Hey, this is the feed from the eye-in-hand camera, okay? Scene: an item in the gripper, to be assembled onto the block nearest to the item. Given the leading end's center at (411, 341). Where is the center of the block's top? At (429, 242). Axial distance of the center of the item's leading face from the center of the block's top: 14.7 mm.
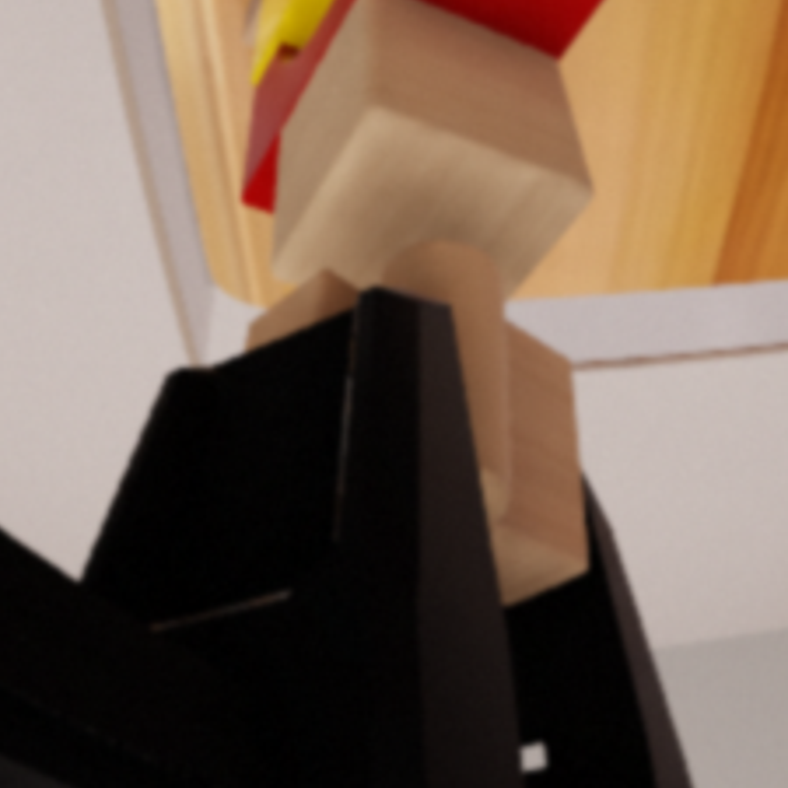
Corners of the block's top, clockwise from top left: (370, 111), (600, 198), (476, 345), (266, 281)
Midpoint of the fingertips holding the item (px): (402, 429)
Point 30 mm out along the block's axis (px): (446, 460)
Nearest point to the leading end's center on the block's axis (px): (436, 340)
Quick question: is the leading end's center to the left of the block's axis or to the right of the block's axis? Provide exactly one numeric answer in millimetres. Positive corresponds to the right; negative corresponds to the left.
-2.6
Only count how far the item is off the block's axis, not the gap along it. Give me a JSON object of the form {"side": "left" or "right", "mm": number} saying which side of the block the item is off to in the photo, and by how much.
{"side": "left", "mm": 2.6}
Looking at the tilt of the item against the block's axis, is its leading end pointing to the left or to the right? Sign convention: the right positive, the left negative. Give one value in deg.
5
